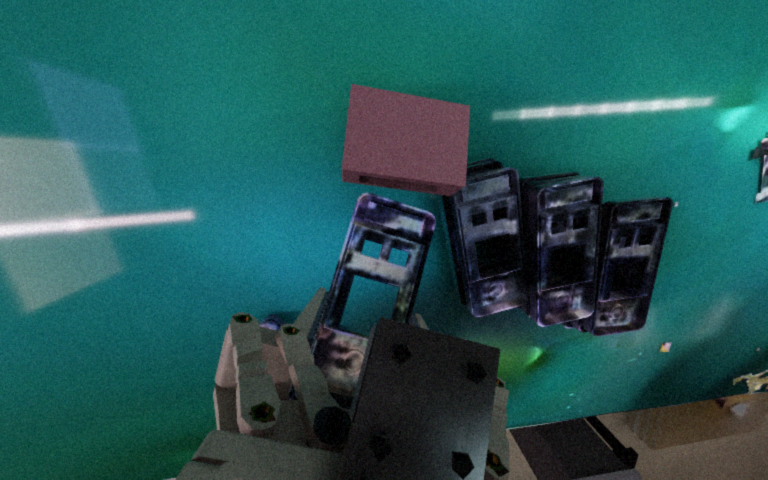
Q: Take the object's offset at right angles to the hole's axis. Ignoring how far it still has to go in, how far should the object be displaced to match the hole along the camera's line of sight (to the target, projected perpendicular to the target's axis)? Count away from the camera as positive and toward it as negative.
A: -9.0 mm
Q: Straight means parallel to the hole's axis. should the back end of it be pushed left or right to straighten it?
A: right
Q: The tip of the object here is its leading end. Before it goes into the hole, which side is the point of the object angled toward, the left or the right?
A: It's angled toward the right.
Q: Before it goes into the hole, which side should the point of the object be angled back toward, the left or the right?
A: It should be angled back toward the left.
